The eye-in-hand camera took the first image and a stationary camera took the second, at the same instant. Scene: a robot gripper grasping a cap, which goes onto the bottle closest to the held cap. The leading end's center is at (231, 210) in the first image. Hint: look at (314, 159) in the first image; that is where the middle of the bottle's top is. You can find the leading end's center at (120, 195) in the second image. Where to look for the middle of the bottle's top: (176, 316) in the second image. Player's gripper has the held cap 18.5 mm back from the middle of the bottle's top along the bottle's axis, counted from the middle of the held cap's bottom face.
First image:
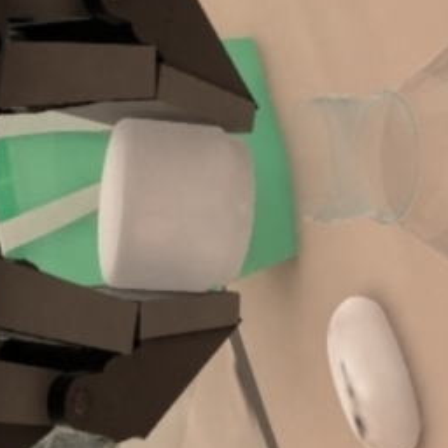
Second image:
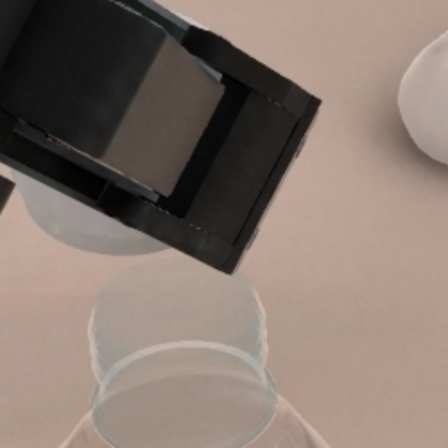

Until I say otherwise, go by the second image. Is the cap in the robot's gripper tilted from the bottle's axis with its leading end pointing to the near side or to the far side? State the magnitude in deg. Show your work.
If it were straight, the cap would be seen about 57° from end-on
It's seen about 52° from end-on
Its rear end leans 57 - 52 = 5° to the near side, so its leading end points to the far side
Answer: 5° to the far side

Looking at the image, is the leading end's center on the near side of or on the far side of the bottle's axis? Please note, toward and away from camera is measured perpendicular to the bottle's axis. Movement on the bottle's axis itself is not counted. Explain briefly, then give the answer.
The second image: leading end at (120, 195), bottle at (176, 316)
The first image: leading end at (231, 210), bottle at (314, 159)
Let g be the gap along the axis, d the offset away from the second image's camera, and s the offset to the right in the second image
s ≈ -6.6 mm
In the second image it looks 18.8 mm out along the axis: 0.81 g + 0.59 d + 0.01 s = 18.8
In the first image it looks 9.3 mm across the axis (down is positive): 0.71 d - 0.71 s = 9.3
Solving: g = 18.6 mm, d = 6.5 mm
Answer: far side

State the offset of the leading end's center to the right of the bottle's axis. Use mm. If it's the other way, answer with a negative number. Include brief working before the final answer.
Leading end at (120, 195), bottle at (176, 316)
Gap along the axis ≈ 18.5 mm
Pushed straight on, it lands at (130, 295)
Its miss has a component of 43.6 px left
Scale that way ≈ 6.6 px/mm
Offset = 43.6 / 6.6 = 6.6 mm
Answer: -6.6

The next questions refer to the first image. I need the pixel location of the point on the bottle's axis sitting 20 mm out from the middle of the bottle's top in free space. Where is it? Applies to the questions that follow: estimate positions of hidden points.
(222, 163)

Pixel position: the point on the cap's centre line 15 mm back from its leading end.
(157, 205)

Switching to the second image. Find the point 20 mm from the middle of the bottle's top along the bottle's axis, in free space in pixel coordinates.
(166, 206)

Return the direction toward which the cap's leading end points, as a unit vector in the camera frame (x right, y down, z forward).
[-0.08, 0.78, 0.63]

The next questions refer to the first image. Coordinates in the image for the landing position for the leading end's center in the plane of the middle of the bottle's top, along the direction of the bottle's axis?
(315, 204)

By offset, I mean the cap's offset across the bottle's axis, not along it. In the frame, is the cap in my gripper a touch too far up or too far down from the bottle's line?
down

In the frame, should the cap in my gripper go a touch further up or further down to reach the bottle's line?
up
